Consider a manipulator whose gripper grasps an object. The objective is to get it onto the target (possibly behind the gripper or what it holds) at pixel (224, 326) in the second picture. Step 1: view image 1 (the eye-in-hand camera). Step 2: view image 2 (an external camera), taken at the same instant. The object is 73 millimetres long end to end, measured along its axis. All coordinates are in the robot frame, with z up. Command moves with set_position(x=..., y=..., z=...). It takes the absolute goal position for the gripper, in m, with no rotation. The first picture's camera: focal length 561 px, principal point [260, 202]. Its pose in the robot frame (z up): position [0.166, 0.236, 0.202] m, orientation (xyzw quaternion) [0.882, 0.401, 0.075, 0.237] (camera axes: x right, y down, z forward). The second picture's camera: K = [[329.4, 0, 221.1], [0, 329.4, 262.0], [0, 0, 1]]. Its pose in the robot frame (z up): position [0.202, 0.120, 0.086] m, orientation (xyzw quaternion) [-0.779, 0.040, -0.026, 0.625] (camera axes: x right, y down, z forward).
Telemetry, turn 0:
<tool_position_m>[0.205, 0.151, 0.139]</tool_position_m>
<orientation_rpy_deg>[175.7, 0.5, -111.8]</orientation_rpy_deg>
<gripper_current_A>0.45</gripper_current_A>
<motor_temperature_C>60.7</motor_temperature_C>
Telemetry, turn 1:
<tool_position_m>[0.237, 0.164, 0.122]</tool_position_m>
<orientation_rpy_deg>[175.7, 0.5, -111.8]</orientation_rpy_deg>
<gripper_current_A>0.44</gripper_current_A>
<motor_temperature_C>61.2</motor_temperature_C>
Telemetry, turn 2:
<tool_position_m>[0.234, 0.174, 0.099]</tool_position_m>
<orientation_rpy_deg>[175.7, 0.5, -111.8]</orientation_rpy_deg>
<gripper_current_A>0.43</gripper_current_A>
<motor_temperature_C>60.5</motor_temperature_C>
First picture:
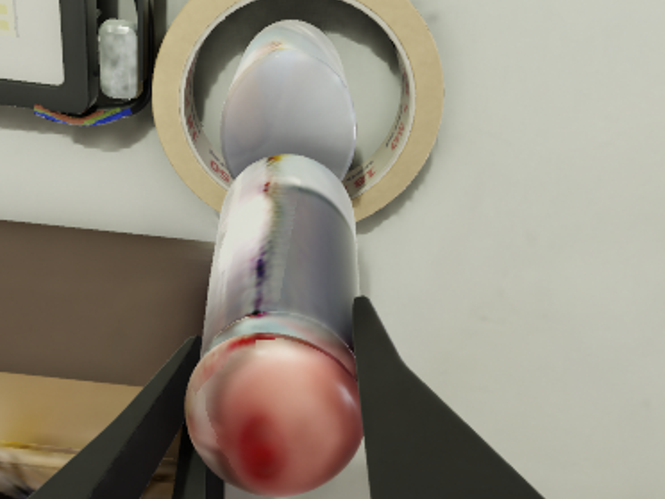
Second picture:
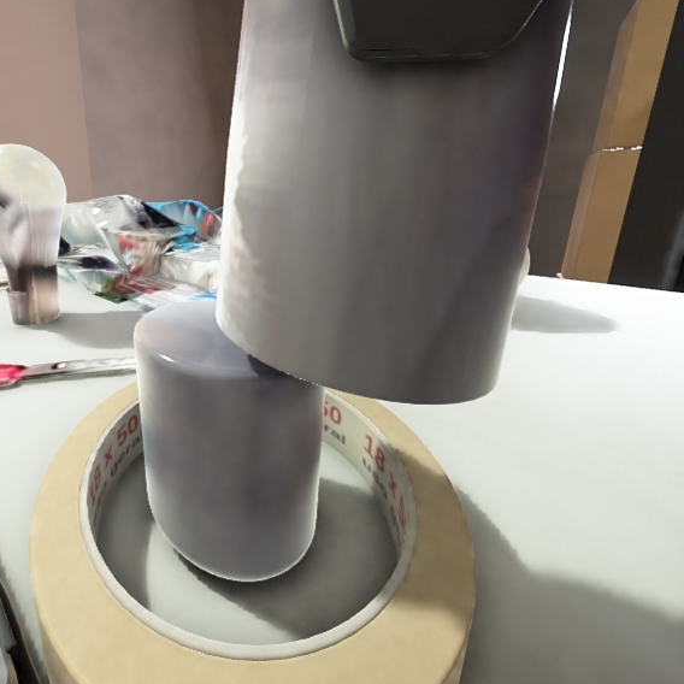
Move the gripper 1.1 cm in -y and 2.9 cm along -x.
set_position(x=0.205, y=0.163, z=0.099)

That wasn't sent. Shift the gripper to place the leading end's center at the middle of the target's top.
set_position(x=0.214, y=0.191, z=0.093)
